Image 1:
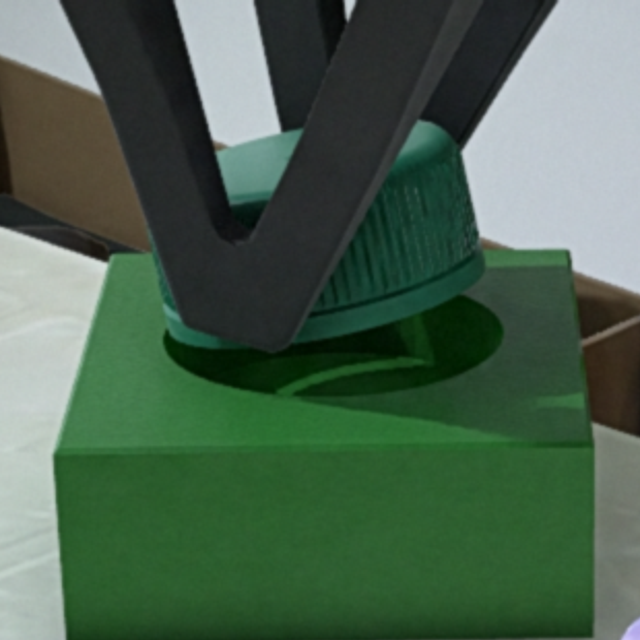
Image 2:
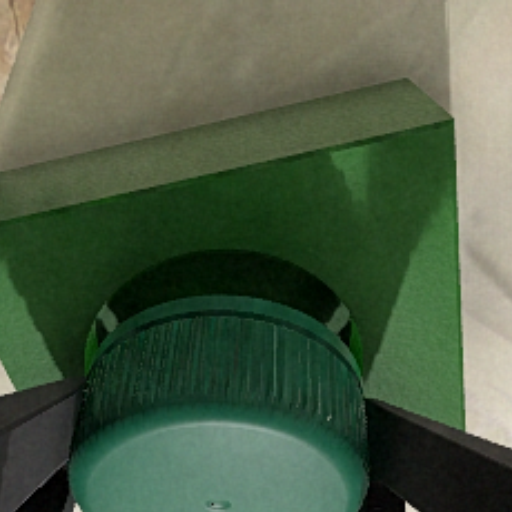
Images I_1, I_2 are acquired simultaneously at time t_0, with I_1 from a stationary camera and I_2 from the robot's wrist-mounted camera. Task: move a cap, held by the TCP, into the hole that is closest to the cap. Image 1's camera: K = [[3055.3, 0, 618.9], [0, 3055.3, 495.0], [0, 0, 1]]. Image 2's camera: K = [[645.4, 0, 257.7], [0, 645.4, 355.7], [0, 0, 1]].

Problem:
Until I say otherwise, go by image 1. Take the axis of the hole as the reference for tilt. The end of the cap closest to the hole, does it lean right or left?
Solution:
It leans right.
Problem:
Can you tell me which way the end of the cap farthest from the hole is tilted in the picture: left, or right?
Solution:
Left
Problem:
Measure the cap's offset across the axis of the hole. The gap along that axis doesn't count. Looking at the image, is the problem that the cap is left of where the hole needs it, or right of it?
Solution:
It's left of it.
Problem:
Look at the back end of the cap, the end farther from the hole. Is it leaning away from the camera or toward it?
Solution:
Away
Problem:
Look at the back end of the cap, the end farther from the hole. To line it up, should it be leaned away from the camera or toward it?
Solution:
Toward it
